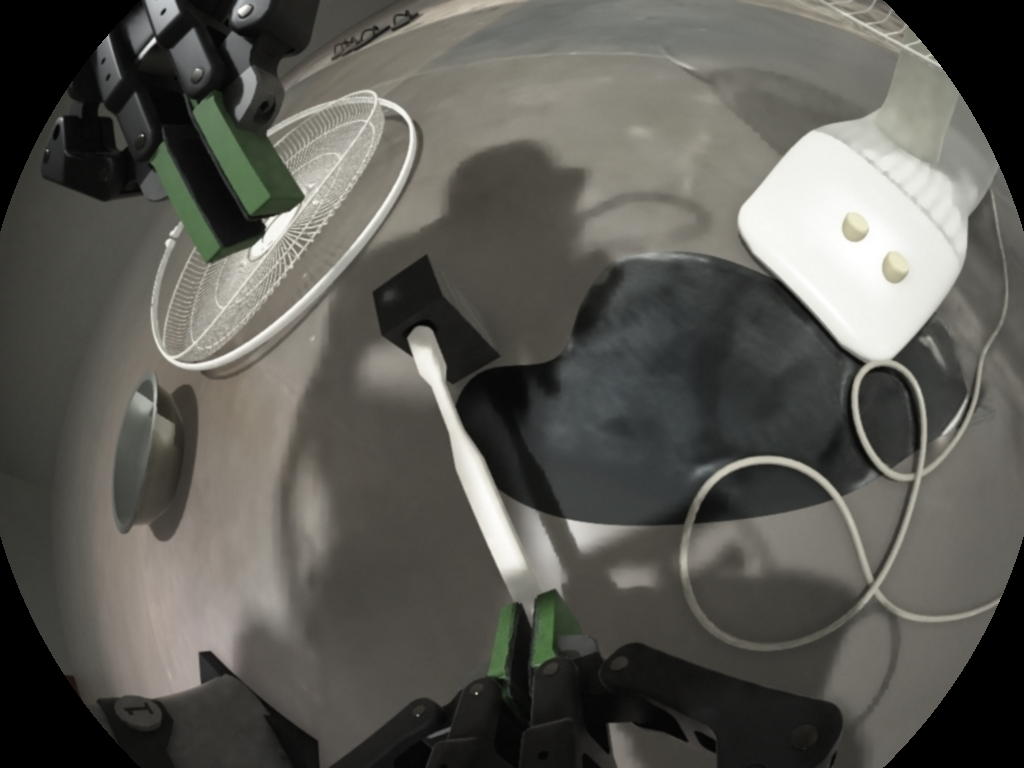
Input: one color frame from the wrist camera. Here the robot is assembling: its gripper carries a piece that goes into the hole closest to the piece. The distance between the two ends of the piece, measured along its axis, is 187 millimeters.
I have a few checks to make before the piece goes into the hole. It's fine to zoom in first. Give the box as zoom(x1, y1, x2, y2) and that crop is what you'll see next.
zoom(330, 290, 460, 420)
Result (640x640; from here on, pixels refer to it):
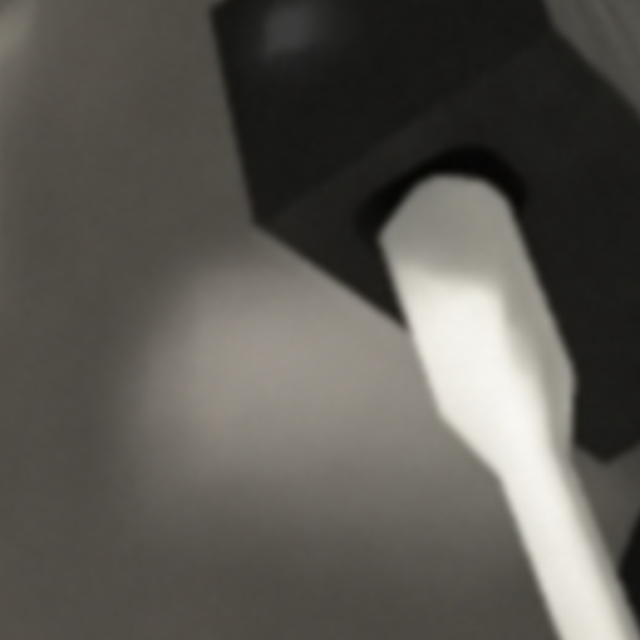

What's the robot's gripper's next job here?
Swing the piece's back end 2° left and 4° toward the camera, pivoting on its leading end. Shift the piece 5.6 mm away from the camera. Then push it straight in.

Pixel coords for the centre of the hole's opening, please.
[441, 209]

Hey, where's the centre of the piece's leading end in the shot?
[433, 192]

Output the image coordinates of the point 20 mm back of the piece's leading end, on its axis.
[493, 357]

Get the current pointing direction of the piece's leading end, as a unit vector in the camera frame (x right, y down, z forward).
[-0.40, -0.83, 0.38]

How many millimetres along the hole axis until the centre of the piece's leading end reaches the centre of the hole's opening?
2.3 mm

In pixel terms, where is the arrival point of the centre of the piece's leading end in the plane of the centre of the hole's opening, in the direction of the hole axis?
[428, 175]

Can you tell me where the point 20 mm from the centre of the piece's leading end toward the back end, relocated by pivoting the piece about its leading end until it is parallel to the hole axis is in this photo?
[483, 352]
